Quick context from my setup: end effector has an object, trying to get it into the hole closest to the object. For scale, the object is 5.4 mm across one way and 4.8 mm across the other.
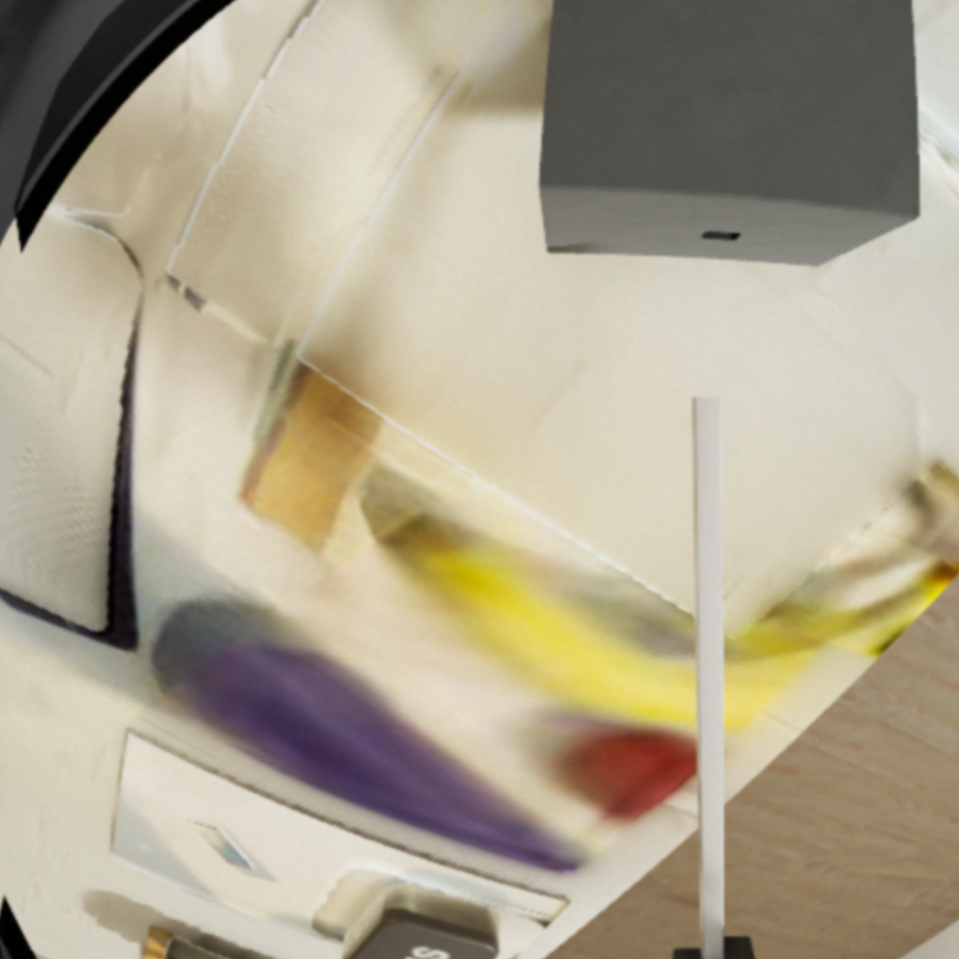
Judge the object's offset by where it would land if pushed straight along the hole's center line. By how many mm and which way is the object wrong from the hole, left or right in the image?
2 mm left
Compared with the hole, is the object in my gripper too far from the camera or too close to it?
It's too close to the camera.
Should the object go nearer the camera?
No
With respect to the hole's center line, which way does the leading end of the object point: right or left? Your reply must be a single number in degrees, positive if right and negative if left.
-2
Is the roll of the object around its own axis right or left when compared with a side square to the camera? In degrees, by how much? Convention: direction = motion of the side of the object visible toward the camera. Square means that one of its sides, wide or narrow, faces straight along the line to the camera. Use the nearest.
Unclear from this view: somewhere between 5° left and 28° right. I'd look again from closer, or from another side.
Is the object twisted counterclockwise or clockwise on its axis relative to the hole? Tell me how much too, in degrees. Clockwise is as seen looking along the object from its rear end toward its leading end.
Can't tell exactly from this view: probably between 4° clockwise and 29° counterclockwise. A closer look or another angle would help.
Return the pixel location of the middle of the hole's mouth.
(720, 235)
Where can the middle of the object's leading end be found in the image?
(706, 397)
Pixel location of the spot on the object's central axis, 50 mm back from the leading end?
(708, 640)
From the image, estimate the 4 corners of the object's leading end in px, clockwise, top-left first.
(691, 397), (694, 397), (721, 396), (718, 397)
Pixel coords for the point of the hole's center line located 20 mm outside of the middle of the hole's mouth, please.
(718, 329)
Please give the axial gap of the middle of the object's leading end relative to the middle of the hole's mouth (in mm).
34 mm
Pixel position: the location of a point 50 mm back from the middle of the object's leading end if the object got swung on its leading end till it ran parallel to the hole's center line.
(700, 640)
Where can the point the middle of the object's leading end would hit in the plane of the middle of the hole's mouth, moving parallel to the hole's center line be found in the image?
(710, 227)
